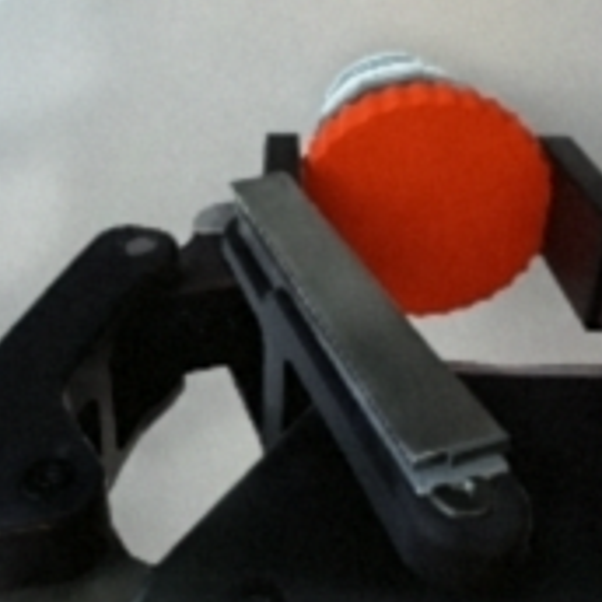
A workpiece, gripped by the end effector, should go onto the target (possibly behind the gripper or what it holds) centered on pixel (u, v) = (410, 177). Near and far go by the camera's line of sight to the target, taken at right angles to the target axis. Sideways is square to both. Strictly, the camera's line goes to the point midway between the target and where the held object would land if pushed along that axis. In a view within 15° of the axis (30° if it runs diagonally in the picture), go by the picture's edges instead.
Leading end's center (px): x=416, y=196
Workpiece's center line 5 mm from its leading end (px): x=420, y=209
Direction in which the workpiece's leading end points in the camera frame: [0.05, -0.42, 0.90]
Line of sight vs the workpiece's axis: 33°
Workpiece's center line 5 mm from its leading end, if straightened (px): x=419, y=204
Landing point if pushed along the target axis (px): x=413, y=186
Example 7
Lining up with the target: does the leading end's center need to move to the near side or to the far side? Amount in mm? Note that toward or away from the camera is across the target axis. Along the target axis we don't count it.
2.1 mm to the near side
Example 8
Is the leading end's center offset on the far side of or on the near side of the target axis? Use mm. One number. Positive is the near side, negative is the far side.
-2.1
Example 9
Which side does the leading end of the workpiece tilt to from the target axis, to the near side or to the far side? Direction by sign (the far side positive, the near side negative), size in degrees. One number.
-13
